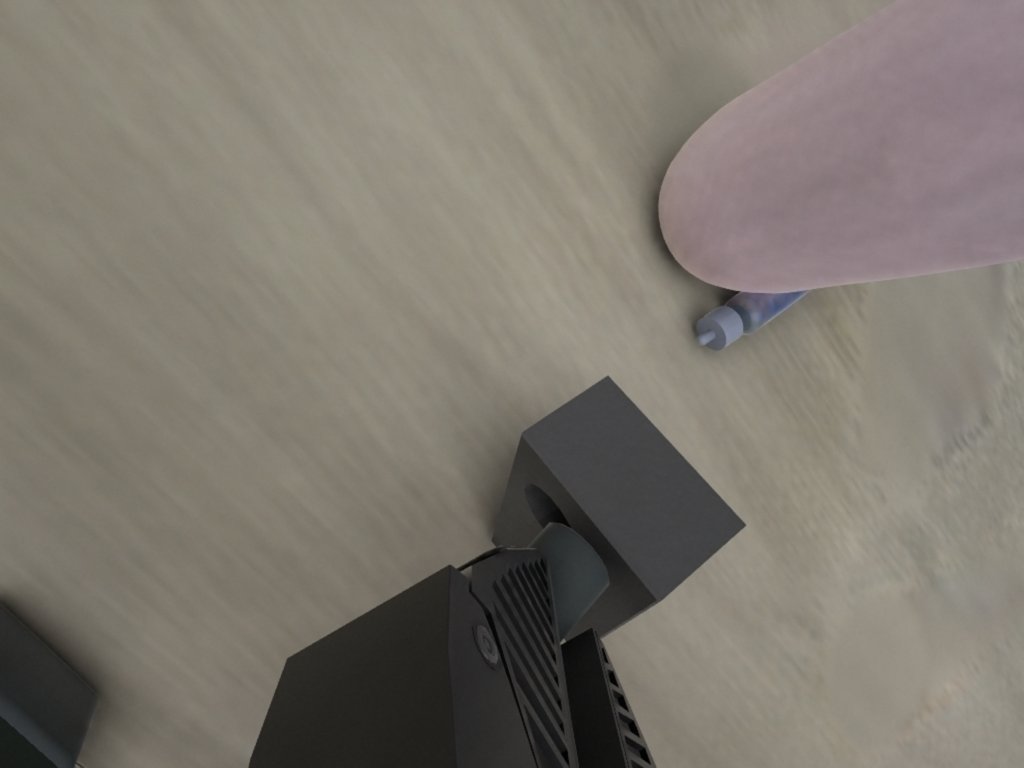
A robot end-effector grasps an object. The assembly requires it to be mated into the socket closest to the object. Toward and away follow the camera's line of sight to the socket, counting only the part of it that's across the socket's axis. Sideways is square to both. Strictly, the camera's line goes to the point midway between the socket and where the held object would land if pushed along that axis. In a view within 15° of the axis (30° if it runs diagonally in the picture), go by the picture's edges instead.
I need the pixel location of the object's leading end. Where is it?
[580, 551]
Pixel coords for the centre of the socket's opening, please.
[549, 517]
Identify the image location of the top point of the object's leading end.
[551, 520]
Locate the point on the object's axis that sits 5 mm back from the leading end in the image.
[564, 567]
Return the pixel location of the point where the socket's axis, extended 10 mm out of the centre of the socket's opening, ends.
[517, 541]
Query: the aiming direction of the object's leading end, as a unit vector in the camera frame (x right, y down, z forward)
[0.72, -0.58, 0.39]
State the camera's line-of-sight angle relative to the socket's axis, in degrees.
72°
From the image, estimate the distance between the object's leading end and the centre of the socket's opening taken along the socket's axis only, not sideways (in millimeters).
3.6 mm
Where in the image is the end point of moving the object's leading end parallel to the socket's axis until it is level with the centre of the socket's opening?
[592, 542]
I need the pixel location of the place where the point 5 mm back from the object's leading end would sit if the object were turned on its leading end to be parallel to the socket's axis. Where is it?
[563, 565]
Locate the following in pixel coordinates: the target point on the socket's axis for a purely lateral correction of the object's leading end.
[538, 526]
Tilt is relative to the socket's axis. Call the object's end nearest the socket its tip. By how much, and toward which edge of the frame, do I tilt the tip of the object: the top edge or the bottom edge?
6° toward the bottom edge
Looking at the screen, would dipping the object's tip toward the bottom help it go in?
Yes
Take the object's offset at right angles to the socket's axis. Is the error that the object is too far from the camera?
No
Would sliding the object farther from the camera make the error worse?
No
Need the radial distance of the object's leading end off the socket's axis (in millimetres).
17.5 mm
